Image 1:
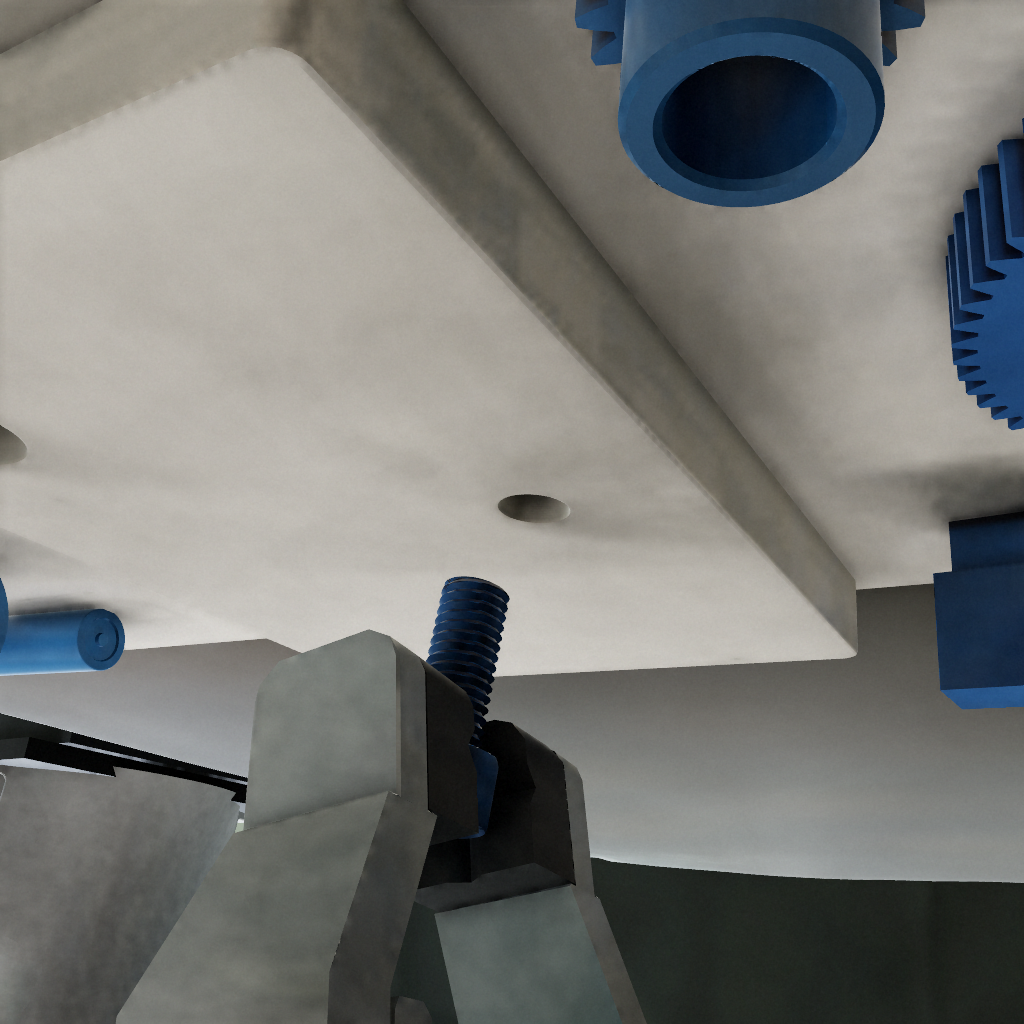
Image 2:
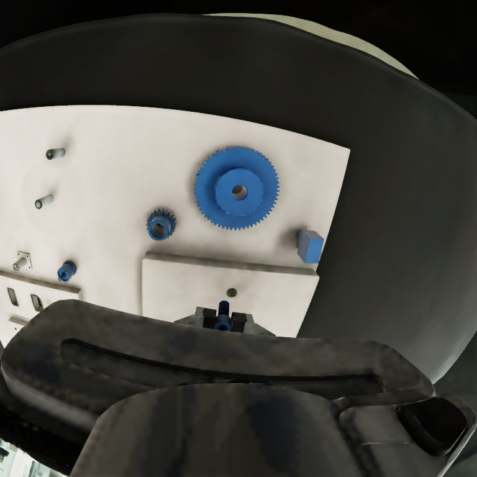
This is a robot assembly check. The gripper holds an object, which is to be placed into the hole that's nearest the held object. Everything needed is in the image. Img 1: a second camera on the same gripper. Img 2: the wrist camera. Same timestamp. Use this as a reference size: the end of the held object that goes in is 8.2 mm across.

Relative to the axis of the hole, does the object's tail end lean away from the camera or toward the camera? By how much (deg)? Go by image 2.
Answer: toward, 1°
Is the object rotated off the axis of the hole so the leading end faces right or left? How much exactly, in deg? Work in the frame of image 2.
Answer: right, 8°
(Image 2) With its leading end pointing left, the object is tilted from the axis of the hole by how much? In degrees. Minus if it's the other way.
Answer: -8
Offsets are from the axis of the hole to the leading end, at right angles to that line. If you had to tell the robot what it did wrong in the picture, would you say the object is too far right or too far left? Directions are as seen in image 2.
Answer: I'd say it's too far left.
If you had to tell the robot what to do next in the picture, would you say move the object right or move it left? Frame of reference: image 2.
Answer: I'd say move it right.
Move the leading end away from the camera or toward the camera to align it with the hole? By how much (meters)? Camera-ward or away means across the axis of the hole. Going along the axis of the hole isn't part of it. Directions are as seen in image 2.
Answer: toward, 0.0005 m
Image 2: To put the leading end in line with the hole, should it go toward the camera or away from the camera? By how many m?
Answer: toward, 0.0005 m
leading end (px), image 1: (476, 589)
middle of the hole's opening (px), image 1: (533, 510)
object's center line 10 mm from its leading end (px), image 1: (460, 667)
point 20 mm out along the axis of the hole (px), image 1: (520, 661)
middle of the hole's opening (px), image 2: (231, 292)
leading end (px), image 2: (224, 304)
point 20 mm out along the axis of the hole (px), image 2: (234, 307)
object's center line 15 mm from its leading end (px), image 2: (223, 316)
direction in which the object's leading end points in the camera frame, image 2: [0.00, -0.37, 0.93]
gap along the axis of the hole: 0.0129 m
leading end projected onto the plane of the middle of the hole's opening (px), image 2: (222, 294)
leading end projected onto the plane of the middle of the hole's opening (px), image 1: (487, 491)
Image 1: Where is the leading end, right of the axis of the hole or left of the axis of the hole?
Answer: left
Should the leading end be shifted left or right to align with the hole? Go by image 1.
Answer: right
